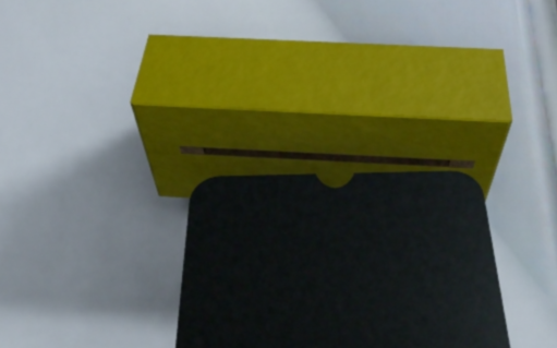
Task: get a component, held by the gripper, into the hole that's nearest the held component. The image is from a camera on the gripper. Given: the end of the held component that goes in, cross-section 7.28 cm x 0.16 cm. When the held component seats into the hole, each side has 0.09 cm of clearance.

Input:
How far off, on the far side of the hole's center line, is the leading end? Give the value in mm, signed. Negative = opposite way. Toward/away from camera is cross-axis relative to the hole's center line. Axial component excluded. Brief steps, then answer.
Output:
Leading end at (334, 174), hole at (325, 157)
Gap along the axis ≈ 24.8 mm
Pushed straight in, it lands at (338, 99)
Its miss has a component of 58.6 px towards the camera
Scale that way ≈ 2.08 px/mm
Offset = 58.6 / 2.08 = 28.2 mm
Final answer: -28.2

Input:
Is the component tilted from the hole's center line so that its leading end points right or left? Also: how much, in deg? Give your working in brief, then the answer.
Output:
Leading end at (334, 174)
30 mm back along its center line: (339, 287)
If it were straight, that would be at (329, 284)
The difference has a component of 10.3 px right
At about 4.37 px/mm, that's 10.3 / 4.37 = 2.4 mm
Its back end leans asin(2.4 / 30) = 5° that way, so its leading end points left
Final answer: left, 5°

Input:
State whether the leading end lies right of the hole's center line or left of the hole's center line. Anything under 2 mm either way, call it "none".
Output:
right

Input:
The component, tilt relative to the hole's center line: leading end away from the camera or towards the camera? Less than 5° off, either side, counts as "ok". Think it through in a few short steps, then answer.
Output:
If it were straight, the component would be seen about 57° from end-on
It's seen about 59° from end-on
Its back end leans 59 - 57 = 2° away from the camera, so its leading end points towards the camera
Final answer: ok
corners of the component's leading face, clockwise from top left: (203, 176), (467, 170), (466, 173), (203, 179)
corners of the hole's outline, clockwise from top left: (203, 147), (450, 160), (448, 166), (204, 154)
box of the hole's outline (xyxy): [203, 147, 450, 166]
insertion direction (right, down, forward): [0.07, -0.77, 0.63]
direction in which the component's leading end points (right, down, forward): [-0.01, -0.80, 0.60]
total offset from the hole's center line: 28.3 mm
